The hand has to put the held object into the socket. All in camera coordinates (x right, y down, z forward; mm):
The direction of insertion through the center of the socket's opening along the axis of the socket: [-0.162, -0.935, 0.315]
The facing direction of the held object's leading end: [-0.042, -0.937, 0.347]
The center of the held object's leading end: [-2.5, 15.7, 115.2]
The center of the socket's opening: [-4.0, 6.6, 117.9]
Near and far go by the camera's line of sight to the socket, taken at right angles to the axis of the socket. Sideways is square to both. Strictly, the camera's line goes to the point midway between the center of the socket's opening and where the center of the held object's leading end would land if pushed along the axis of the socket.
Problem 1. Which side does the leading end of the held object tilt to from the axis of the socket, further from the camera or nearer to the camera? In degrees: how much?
Further, 1.8°
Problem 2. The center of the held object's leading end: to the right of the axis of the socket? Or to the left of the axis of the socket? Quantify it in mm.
Left, 0.1 mm
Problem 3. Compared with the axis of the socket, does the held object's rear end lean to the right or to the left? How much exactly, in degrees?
Left, 6.9°
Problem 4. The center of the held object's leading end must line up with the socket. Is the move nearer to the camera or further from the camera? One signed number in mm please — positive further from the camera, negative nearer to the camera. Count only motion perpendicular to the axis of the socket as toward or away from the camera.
-0.4
